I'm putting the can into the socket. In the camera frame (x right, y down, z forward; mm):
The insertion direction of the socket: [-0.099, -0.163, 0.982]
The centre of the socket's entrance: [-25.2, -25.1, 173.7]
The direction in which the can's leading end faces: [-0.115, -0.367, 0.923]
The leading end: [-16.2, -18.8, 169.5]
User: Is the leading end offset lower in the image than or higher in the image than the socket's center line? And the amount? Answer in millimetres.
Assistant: Lower, 5.5 mm
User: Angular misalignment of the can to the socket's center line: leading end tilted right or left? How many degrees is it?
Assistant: Left, 1°
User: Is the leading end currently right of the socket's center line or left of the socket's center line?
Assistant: Right
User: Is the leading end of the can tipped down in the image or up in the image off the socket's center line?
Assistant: Up
